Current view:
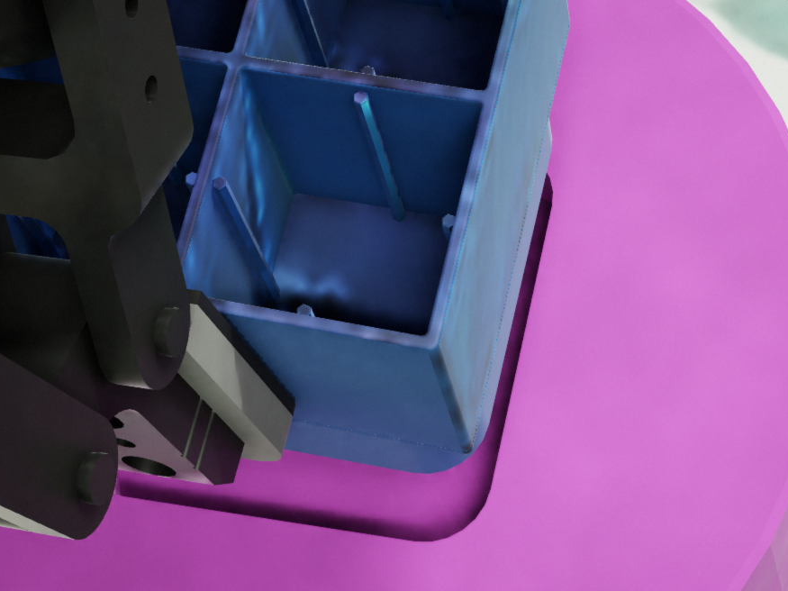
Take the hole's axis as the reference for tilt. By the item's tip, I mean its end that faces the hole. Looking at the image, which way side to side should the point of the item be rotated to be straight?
Right
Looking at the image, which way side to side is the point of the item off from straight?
Left
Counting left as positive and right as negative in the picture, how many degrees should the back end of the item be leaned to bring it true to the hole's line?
5°
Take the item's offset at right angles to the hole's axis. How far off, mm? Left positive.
-2.2 mm
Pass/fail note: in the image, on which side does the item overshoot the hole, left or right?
Right
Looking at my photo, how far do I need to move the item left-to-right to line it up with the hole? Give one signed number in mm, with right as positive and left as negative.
-2.2 mm
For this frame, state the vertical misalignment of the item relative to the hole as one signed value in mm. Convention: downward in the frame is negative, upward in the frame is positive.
+6.2 mm
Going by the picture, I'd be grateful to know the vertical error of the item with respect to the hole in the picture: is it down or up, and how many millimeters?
Up, 6.2 mm
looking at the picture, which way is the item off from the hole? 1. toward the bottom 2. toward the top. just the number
2
